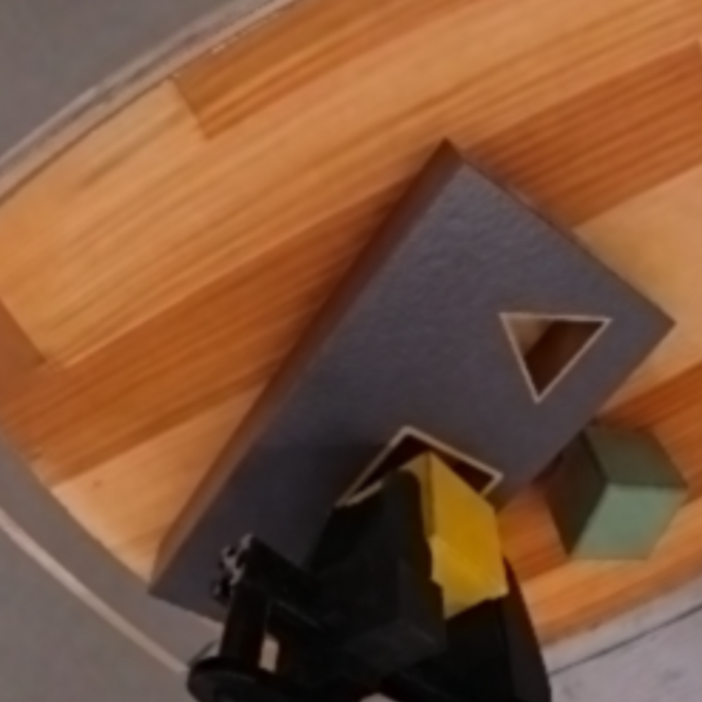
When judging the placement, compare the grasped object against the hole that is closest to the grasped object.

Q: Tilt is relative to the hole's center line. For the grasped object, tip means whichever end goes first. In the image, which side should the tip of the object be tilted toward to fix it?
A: Left
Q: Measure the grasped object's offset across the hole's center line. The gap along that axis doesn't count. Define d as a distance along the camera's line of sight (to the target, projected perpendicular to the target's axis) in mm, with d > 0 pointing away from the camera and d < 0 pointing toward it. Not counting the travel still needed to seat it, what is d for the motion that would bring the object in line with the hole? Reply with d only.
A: -3.1
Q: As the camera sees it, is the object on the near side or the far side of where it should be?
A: the far side
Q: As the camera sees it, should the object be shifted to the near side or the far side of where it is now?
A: the near side
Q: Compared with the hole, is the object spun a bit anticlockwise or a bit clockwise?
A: clockwise
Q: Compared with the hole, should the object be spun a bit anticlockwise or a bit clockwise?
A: anticlockwise
